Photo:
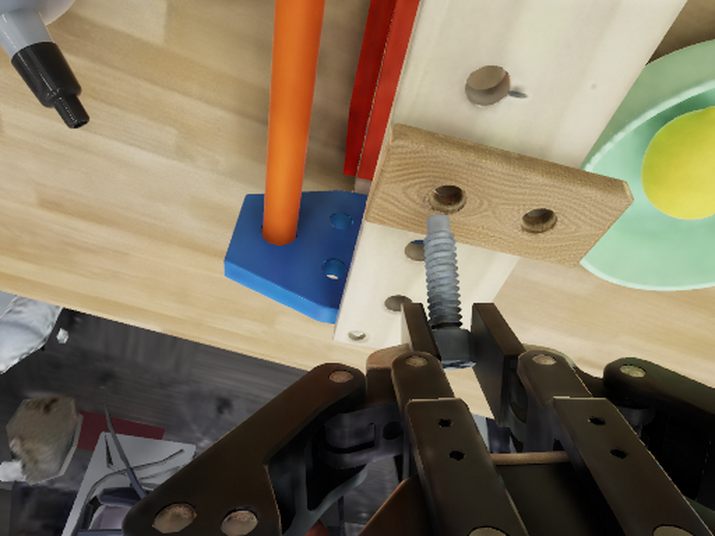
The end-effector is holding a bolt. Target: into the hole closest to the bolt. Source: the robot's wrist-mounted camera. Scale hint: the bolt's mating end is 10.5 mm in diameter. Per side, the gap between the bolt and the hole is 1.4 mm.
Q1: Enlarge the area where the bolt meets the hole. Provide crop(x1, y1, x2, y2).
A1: crop(320, 150, 530, 360)
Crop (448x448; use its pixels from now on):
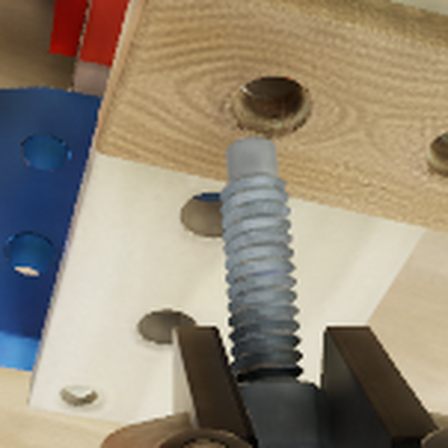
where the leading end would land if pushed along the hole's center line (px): (249, 110)

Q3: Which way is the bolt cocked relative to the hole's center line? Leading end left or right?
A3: left

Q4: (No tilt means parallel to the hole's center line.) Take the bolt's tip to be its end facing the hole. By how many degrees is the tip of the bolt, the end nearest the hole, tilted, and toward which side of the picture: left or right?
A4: 2° to the left
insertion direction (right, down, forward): [0.08, -0.76, 0.65]
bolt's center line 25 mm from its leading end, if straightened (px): (254, 261)
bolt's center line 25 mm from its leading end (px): (261, 288)
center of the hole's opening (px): (271, 107)
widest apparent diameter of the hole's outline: 78 px
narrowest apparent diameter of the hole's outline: 57 px
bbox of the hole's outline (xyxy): [232, 78, 310, 136]
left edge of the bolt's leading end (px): (225, 149)
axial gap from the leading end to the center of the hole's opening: 9 mm
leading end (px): (250, 146)

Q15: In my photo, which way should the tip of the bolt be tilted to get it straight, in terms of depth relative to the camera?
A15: Away from the camera
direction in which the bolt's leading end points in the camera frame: [-0.01, -0.94, 0.35]
